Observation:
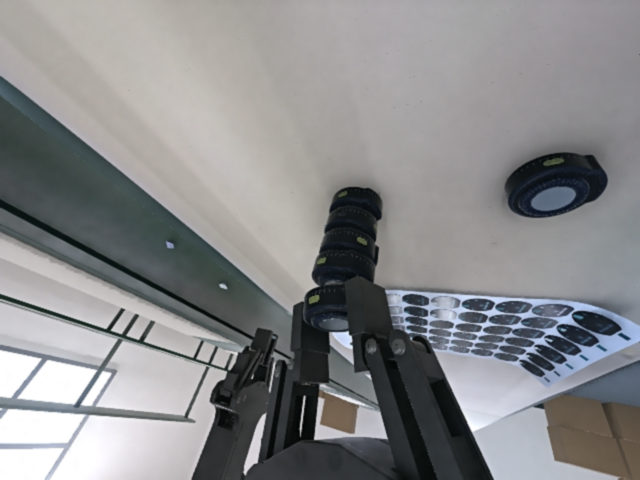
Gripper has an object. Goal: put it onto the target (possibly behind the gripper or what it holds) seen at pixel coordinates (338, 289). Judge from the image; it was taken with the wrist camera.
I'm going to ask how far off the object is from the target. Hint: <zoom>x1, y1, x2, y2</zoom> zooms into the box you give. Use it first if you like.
<zoom>290, 250, 390, 350</zoom>
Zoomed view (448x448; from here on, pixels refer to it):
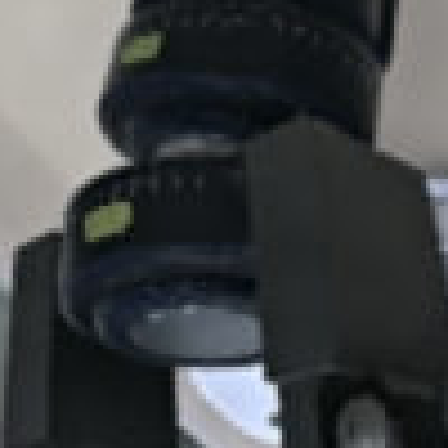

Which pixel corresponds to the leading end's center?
(211, 216)

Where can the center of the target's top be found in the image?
(217, 177)

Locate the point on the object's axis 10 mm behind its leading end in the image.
(212, 311)

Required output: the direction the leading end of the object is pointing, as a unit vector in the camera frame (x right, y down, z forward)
[0.03, -0.78, 0.62]

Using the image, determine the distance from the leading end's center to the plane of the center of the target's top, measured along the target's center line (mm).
5.1 mm

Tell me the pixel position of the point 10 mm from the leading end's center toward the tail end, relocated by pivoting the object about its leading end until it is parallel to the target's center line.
(192, 311)

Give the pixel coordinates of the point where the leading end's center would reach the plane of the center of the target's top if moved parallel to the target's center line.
(220, 171)

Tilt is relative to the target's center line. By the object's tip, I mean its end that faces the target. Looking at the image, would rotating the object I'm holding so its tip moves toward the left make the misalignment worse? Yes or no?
Yes

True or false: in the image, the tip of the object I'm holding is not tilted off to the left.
False

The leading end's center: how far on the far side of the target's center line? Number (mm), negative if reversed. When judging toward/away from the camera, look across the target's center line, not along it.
-1.6

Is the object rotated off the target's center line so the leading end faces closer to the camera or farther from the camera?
Farther

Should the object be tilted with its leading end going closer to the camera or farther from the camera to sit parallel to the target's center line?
Closer

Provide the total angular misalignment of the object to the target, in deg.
11.9°
